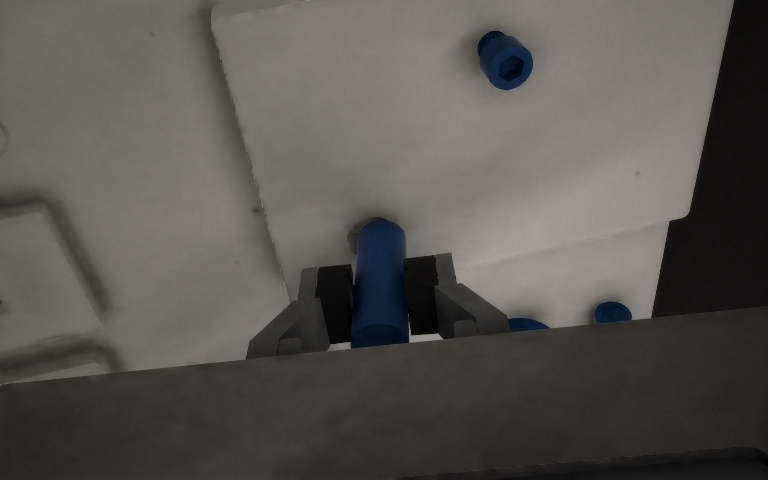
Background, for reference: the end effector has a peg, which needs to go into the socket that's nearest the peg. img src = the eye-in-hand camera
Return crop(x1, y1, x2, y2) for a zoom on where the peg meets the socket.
crop(240, 170, 460, 390)
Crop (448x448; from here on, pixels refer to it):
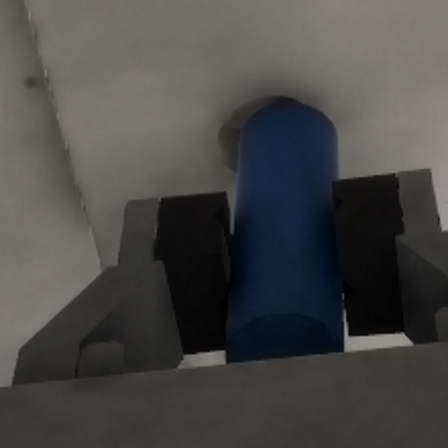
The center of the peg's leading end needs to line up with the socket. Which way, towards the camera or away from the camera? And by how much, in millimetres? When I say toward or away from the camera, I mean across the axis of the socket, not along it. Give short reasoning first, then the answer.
Leading end at (288, 141), socket at (268, 138)
Gap along the axis ≈ 3.5 mm
Pushed straight in, it lands at (284, 128)
Its miss has a component of 4.3 px towards the camera
Scale that way ≈ 4.72 px/mm
Offset = 4.3 / 4.72 = 0.9 mm
Final answer: 0.9 mm away
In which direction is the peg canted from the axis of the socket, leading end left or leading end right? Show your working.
Leading end at (288, 141)
30 mm back along its center line: (287, 260)
If it were straight, that would be at (331, 264)
The difference has a component of 40.4 px left
At about 6.87 px/mm, that's 40.4 / 6.87 = 5.9 mm
Its back end leans asin(5.9 / 30) = 11° that way, so its leading end points right
Final answer: right
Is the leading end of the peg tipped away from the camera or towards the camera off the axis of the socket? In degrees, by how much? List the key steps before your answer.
If it were straight, the peg would be seen about 40° from end-on
It's seen about 35° from end-on
Its back end leans 40 - 35 = 5° towards the camera, so its leading end points away from the camera
Final answer: 5° away
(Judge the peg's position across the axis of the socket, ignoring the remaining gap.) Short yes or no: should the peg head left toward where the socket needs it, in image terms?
Yes
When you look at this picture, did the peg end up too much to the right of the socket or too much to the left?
right
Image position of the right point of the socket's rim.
(316, 122)
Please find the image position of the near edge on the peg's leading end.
(276, 101)
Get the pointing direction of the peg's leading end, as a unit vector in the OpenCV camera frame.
[0.01, -0.58, 0.82]
